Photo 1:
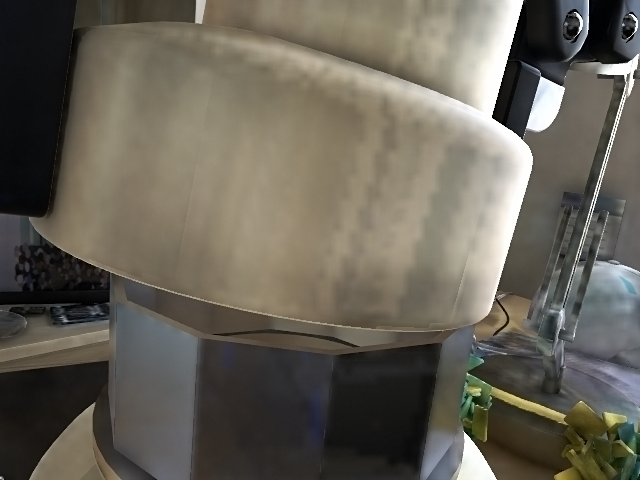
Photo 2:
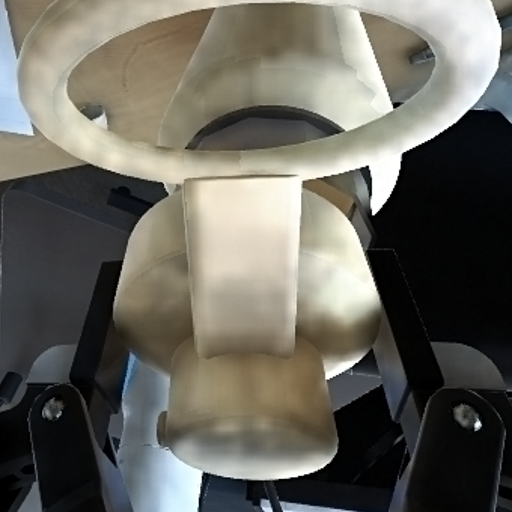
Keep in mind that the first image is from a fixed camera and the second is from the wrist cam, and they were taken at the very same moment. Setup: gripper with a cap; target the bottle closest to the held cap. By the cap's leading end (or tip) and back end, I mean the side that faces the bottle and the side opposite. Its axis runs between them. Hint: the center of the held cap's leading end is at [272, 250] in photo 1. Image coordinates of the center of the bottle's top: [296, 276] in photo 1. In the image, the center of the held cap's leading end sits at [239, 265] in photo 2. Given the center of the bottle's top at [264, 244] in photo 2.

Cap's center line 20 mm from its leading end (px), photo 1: [298, 131]
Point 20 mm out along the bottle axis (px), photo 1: [306, 166]
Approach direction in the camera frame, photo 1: [-0.10, 0.97, 0.20]
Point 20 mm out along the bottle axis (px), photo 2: [259, 296]
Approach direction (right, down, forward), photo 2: [0.21, -0.64, 0.74]
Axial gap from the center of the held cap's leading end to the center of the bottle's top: 6 mm
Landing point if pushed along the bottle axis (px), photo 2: [241, 251]
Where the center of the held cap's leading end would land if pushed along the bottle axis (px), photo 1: [269, 285]
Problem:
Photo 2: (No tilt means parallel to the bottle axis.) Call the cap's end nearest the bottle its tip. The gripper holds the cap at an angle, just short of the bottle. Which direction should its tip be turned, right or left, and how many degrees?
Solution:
Right, 8 degrees
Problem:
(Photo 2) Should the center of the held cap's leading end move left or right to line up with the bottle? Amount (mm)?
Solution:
7 mm right
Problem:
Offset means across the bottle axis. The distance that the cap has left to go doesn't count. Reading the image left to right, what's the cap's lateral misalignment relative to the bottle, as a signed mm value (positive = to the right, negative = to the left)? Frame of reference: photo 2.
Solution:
-7 mm
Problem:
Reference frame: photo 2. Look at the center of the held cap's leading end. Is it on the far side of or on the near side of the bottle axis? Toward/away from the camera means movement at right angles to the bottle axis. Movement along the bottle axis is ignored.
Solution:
Far side
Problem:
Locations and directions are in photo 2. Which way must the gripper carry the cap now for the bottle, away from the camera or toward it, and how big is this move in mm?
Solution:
Toward the camera, 5 mm.
